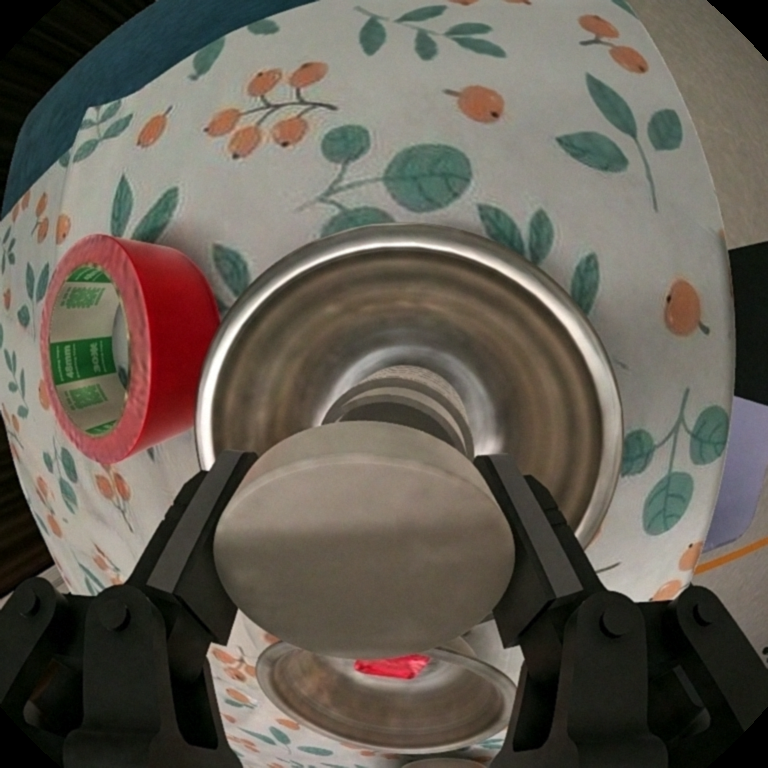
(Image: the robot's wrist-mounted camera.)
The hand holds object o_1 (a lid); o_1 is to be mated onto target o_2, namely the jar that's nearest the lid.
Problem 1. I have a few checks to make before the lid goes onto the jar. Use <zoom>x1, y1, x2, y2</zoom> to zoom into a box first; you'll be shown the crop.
<zoom>210, 360, 570, 720</zoom>
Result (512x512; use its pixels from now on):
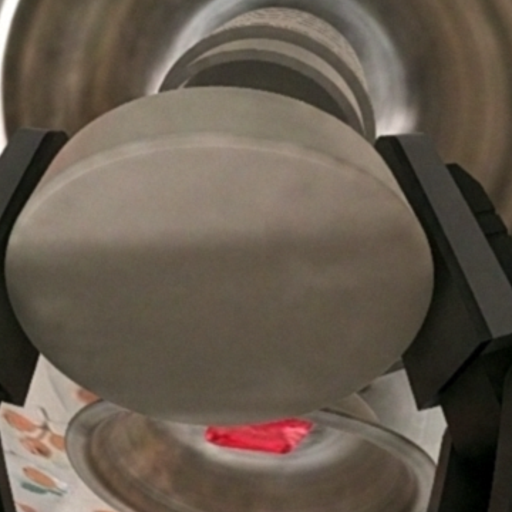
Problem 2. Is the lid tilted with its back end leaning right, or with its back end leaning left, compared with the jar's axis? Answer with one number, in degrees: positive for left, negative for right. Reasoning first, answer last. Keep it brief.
Leading end at (219, 260)
10 mm back along its center line: (218, 314)
If it were straight, that would be at (201, 306)
The difference has a component of 18.7 px right
At about 8.52 px/mm, that's 18.7 / 8.52 = 2.2 mm
Its back end leans asin(2.2 / 10) = 13° that way, so its leading end points left
=> -13
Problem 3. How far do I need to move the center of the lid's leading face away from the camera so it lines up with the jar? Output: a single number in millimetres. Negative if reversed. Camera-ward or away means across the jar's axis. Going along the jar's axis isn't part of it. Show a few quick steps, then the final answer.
Leading end at (219, 260), jar at (252, 161)
Gap along the axis ≈ 29.4 mm
Pushed straight on, it lands at (253, 170)
Its miss has a component of 8.2 px away from the camera
Scale that way ≈ 4.77 px/mm
Offset = 8.2 / 4.77 = 1.7 mm
=> -1.7
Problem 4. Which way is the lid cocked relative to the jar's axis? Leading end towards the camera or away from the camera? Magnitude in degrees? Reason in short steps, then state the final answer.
Leading end at (219, 260)
10 mm back along its center line: (218, 314)
If it were straight, that would be at (201, 306)
The difference has a component of 2.5 px away from the camera
At about 5.9 px/mm, that's 2.5 / 5.9 = 0.4 mm
Its back end leans asin(0.4 / 10) = 2° that way, so its leading end points towards the camera
=> 2° towards
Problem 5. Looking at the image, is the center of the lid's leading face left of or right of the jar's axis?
right
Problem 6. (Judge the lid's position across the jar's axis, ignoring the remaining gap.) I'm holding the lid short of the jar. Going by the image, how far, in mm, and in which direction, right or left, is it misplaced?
0.8 mm, right
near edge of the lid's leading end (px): (285, 95)
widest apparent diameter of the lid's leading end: 370 px
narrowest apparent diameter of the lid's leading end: 281 px
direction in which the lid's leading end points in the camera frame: [-0.03, -0.27, 0.96]
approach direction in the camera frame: [0.16, -0.16, 0.97]
